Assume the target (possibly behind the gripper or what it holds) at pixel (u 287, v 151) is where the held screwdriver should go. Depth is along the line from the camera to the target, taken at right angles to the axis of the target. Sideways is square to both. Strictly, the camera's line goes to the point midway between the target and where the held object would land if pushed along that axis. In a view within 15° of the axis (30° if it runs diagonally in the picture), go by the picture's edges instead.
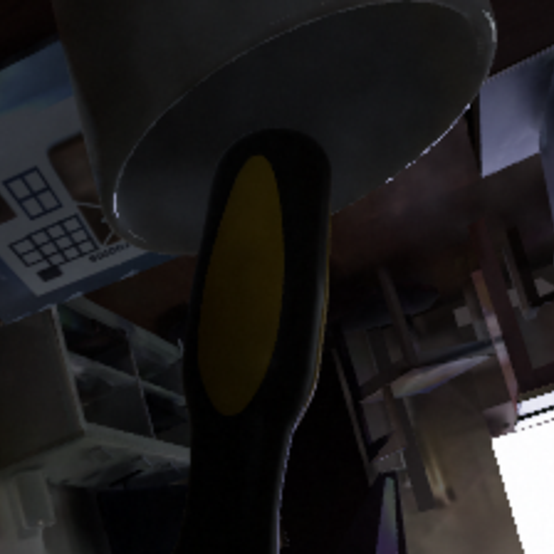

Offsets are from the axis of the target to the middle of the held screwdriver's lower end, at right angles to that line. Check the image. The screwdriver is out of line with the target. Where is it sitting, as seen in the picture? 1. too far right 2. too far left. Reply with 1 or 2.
2
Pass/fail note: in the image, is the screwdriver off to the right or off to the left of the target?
Off to the left
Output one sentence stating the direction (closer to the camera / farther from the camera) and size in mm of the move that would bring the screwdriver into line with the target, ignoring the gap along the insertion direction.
Move it 9 mm farther from the camera.
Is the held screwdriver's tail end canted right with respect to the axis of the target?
no
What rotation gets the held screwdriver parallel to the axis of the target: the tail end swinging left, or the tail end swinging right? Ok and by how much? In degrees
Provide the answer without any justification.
20° right
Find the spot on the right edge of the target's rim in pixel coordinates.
[481, 61]
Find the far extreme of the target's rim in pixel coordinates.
[306, 221]
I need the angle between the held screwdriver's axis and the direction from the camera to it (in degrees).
59
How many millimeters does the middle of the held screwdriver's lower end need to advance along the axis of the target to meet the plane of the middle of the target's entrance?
2 mm
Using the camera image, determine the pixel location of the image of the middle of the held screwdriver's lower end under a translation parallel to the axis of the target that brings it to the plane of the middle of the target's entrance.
[271, 136]
